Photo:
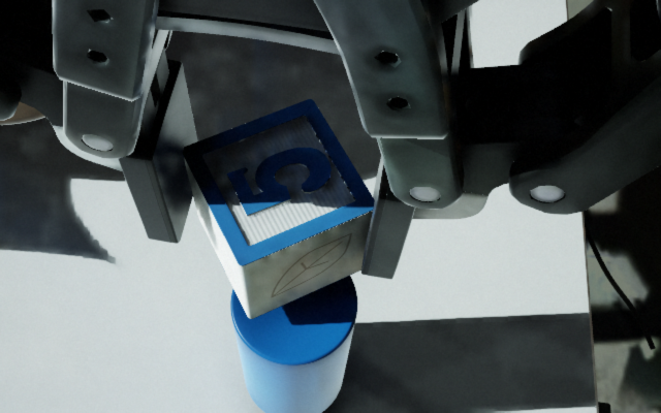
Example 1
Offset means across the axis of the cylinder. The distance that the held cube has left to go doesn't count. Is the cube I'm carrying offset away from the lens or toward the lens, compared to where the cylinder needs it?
It's offset away from the lens.

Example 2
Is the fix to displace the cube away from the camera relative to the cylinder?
No

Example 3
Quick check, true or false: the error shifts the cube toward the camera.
False

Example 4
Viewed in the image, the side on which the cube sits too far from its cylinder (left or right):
Left

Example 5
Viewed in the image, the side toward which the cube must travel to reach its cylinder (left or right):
Right

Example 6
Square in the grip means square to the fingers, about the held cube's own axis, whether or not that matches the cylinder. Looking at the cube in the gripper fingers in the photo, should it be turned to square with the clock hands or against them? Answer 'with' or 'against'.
with

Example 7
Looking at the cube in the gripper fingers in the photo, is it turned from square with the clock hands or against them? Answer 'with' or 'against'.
against
